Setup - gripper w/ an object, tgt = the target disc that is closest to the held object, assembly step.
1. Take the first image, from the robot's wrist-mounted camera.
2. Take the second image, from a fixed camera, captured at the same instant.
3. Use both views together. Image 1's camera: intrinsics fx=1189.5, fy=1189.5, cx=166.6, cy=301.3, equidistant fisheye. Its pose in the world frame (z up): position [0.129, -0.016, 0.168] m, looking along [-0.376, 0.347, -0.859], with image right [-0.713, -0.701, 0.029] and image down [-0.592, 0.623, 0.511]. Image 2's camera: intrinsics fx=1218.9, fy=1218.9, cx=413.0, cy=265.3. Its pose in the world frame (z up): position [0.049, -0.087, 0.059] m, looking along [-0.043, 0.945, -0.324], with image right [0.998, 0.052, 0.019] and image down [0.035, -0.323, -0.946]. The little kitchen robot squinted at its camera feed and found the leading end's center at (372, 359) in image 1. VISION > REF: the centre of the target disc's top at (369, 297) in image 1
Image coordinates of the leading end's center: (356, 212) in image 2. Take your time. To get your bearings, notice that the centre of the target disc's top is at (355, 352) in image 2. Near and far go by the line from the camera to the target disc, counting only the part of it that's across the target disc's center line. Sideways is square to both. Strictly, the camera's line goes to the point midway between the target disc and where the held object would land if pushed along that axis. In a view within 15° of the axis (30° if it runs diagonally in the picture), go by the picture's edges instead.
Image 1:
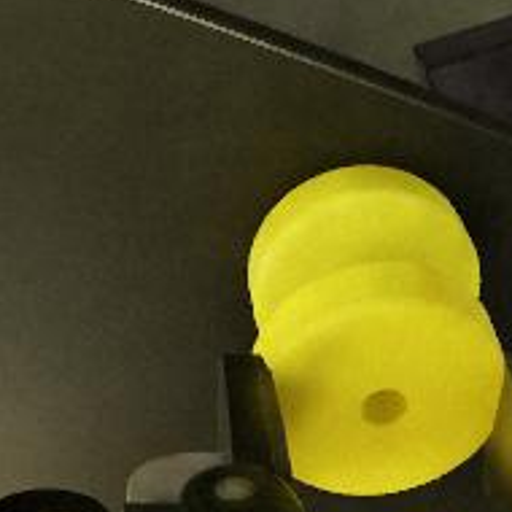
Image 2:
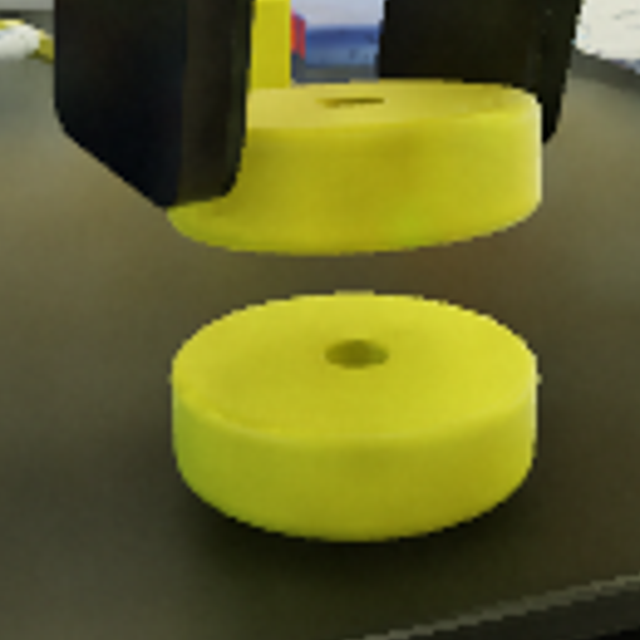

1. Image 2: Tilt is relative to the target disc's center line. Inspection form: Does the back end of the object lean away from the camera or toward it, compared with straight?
The back end leans 4.4° away from the camera.
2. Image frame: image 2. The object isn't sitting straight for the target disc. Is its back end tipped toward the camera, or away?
Away
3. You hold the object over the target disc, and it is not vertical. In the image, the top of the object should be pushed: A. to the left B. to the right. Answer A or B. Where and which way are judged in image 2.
B
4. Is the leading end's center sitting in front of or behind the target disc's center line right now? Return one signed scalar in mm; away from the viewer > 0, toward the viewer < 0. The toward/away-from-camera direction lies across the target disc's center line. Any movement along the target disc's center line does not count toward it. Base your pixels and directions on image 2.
2.9
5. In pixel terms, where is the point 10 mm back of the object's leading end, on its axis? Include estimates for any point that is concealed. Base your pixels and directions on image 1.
(383, 404)
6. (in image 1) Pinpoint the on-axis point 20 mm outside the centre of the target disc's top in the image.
(394, 369)
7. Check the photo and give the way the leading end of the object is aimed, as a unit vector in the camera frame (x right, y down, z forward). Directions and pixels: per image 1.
[-0.03, -0.59, 0.80]
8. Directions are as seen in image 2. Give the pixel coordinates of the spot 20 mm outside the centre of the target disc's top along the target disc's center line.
(356, 157)
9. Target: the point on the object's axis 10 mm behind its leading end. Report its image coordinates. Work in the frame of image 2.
(350, 110)
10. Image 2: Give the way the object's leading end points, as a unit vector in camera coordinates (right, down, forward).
[0.04, 0.97, 0.25]
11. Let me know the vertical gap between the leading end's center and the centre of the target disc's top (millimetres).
13.7
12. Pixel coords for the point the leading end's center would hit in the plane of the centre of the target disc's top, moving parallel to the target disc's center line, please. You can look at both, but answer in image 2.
(355, 341)
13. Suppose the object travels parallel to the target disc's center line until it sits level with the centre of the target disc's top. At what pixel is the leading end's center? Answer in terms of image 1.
(357, 310)
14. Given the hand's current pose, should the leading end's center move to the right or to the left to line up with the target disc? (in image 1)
Right
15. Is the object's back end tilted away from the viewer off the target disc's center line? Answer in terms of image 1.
Yes
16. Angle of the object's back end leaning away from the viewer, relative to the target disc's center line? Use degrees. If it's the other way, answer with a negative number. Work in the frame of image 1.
5.2
